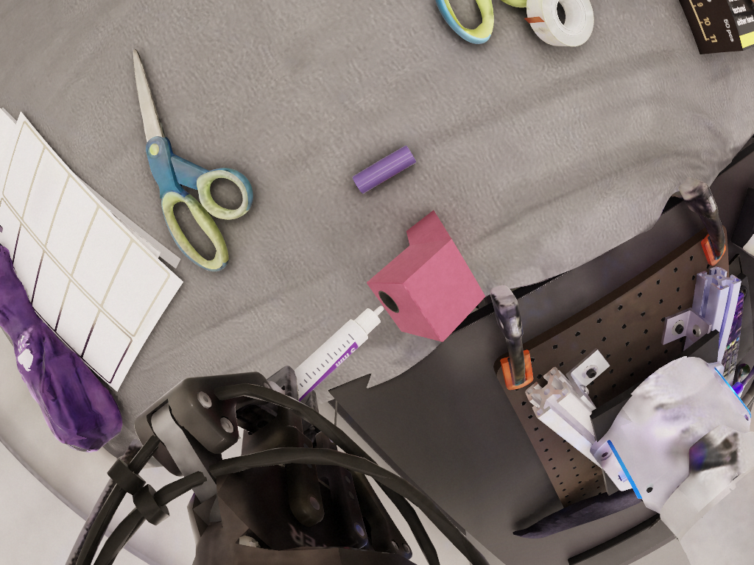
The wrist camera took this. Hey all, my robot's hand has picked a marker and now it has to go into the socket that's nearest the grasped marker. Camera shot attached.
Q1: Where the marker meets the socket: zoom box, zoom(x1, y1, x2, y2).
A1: zoom(310, 280, 440, 410)
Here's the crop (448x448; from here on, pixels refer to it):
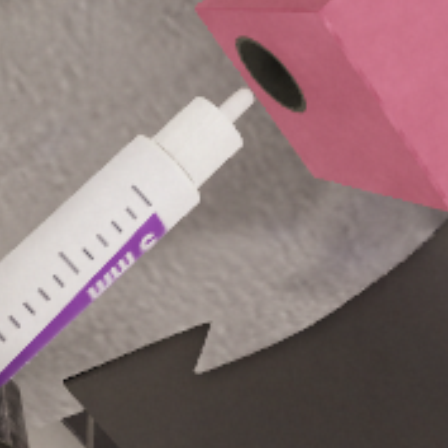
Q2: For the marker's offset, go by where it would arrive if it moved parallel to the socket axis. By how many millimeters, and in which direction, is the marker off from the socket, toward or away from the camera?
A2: 9.8 mm toward the camera
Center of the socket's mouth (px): [270, 75]
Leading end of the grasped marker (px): [250, 91]
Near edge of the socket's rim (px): [281, 65]
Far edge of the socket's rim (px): [260, 84]
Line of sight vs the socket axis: 71°
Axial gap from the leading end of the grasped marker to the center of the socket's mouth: 8.0 mm
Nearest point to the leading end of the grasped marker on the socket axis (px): [239, 103]
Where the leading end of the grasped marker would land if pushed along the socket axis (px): [283, 62]
